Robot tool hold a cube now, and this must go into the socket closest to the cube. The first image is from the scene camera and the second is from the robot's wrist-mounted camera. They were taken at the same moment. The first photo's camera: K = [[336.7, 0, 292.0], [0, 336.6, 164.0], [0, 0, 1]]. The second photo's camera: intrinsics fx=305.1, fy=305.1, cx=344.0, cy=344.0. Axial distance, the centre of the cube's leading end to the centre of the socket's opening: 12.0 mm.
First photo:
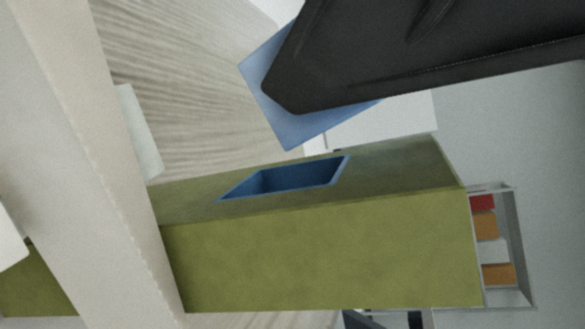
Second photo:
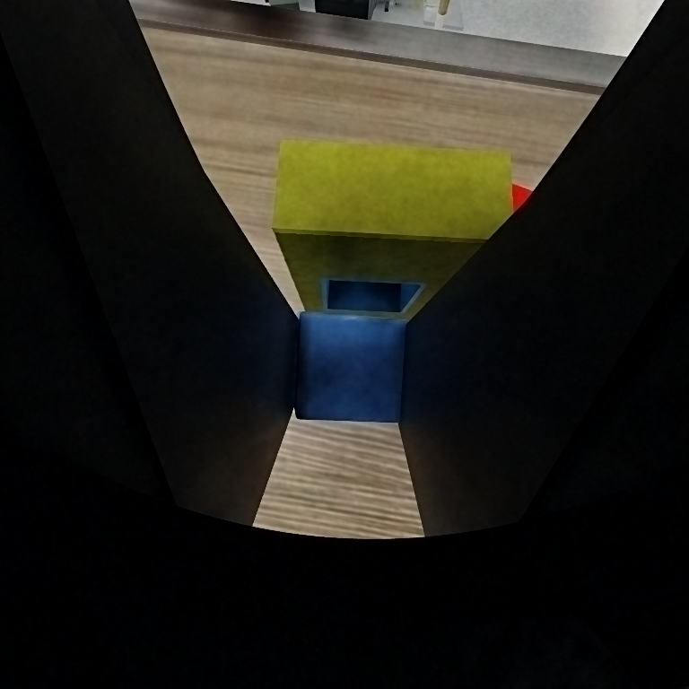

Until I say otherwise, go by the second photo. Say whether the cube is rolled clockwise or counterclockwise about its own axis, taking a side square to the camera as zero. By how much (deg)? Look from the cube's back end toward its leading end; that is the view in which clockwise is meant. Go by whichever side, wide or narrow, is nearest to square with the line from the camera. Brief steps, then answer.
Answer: Across its leading end, its midline runs from (297, 310) to (393, 318)
Square to the camera, that would run from (297, 310) to (395, 318)
So it's rolled about 10° clockwise
=> 10 degrees clockwise

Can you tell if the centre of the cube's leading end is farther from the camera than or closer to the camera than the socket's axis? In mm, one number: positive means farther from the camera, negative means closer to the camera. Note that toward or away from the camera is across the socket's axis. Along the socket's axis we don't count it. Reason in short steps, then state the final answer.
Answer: The second photo: leading end at (346, 314), socket at (368, 298)
The first photo: leading end at (344, 120), socket at (287, 175)
Let g be the gap along the axis, d the offset away from the second photo's camera, and s the offset to the right in the second photo
s ≈ -6.8 mm
In the second photo it looks 4.9 mm out along the axis: 0.94 g + 0.33 d + 0.01 s = 4.9
In the first photo it looks 20.5 mm across the axis (right is positive): -0.95 d - 0.32 s = 20.5
Solving: g = 12.1 mm, d = -19.3 mm
=> -19.3

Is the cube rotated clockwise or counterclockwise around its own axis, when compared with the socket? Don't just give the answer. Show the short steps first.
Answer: Across its leading end, its midline runs from (297, 310) to (393, 318)
Matched to the socket, that would run from (297, 310) to (395, 318)
So it's rolled about 9° clockwise
=> Clockwise

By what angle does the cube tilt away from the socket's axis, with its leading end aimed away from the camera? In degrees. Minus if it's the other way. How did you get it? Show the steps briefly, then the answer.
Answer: If it were straight, the cube would be seen about 74° from end-on
It's seen about 90° from end-on
Its back end leans 90 - 74 = 16° farther from the camera, so its leading end points closer to the camera
=> -16

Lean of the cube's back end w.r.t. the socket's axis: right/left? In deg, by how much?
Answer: 2 degrees left

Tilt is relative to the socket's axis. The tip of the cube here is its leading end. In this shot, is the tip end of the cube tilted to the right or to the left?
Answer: It's tilted to the right.
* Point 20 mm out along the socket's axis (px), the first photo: (271, 110)
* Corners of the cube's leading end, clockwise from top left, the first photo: (283, 153), (320, 131), (400, 89), (381, 102)
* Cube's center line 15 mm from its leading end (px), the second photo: (343, 363)
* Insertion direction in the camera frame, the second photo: [0.05, -0.98, 0.18]
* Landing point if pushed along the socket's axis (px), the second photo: (348, 277)
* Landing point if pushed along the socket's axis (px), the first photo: (353, 158)

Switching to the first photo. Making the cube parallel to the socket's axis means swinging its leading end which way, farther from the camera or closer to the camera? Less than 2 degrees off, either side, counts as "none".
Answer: Farther
